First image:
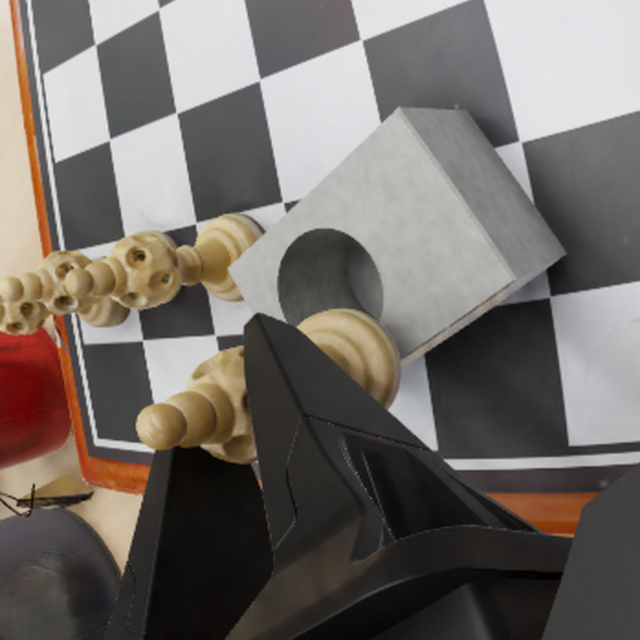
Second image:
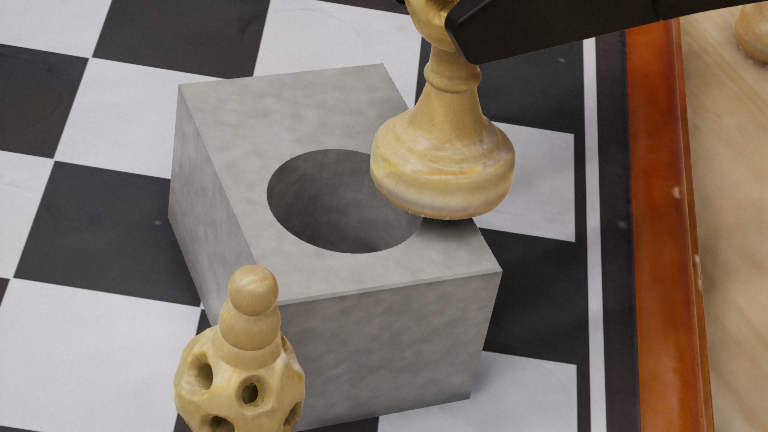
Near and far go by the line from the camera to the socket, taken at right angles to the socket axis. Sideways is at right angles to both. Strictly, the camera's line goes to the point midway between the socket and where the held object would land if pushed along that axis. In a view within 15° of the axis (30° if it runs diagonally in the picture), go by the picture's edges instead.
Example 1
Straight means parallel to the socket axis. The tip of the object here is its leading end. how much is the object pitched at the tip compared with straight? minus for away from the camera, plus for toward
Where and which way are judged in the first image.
-8°
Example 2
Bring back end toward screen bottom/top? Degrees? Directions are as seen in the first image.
Toward screen bottom, 2°
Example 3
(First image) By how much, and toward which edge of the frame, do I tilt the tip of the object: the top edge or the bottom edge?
2° toward the top edge
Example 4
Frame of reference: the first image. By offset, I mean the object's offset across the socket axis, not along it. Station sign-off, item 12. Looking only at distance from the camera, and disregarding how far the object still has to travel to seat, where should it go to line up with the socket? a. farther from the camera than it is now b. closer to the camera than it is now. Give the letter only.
a
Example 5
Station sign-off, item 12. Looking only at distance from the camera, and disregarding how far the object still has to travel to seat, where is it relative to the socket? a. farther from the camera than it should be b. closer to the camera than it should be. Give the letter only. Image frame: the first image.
b
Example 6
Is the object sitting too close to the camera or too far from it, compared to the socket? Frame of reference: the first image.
Too close
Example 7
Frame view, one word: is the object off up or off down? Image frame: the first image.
down
